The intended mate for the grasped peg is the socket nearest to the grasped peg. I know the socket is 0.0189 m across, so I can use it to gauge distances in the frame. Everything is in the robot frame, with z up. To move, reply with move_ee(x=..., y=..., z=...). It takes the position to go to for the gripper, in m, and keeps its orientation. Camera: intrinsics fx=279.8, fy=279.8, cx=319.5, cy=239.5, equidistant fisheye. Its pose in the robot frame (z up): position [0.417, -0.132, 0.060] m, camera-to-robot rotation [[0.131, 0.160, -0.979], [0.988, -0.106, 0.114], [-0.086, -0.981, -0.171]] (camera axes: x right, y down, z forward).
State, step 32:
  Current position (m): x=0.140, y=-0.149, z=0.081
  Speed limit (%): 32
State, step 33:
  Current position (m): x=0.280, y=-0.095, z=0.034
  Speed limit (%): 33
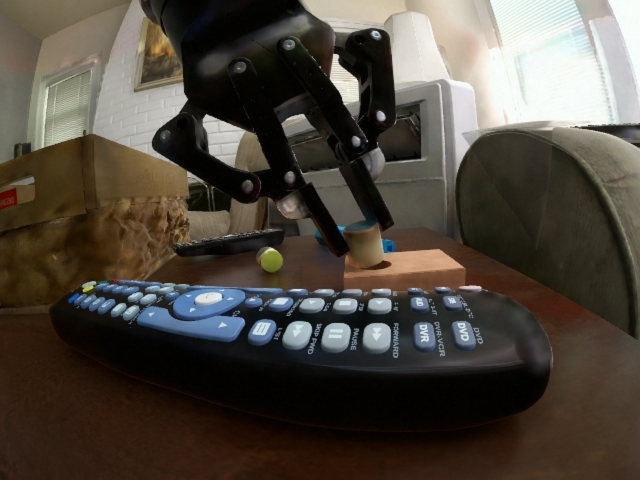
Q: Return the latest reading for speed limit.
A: 33%
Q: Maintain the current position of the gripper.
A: move_ee(x=0.280, y=-0.095, z=0.034)
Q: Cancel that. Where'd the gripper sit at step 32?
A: x=0.140, y=-0.149, z=0.081
